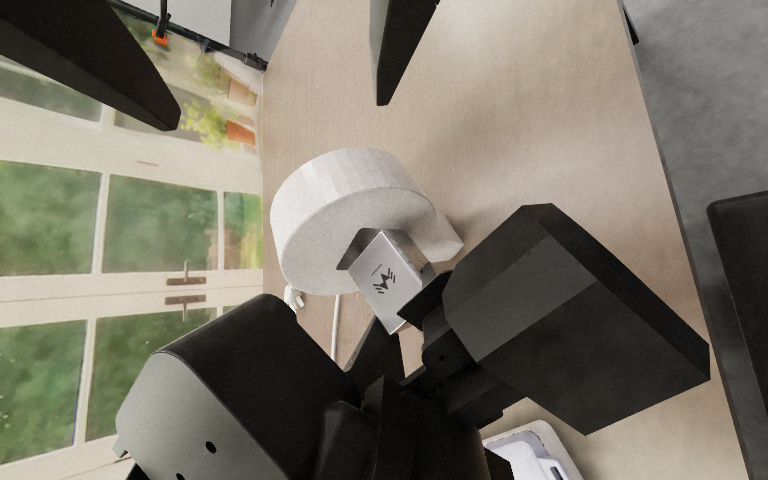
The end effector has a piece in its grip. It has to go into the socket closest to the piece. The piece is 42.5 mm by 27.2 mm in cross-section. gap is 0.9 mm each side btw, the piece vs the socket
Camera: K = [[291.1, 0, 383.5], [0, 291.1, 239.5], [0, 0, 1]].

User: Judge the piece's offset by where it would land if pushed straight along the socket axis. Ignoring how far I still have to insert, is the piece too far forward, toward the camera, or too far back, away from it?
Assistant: It's too far forward.

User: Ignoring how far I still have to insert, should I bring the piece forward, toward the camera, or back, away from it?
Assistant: I should bring it back.

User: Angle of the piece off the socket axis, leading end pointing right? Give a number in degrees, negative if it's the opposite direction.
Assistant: -10

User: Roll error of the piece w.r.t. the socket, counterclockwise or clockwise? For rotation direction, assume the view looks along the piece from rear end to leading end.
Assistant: Clockwise

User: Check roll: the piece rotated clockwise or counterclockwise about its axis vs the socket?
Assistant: Clockwise

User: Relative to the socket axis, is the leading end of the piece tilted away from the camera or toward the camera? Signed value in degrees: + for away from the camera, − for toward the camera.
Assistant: -10

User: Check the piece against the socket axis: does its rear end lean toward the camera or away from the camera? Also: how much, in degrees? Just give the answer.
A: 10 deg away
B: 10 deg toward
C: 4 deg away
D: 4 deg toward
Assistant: A
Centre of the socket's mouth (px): [364, 250]
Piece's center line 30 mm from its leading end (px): [400, 285]
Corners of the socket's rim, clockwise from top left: [360, 227], [396, 230], [368, 269], [334, 270]
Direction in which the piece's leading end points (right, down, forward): [-0.55, -0.74, 0.39]
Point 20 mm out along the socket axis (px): [374, 273]
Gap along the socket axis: 4.9 mm
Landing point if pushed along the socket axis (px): [373, 244]
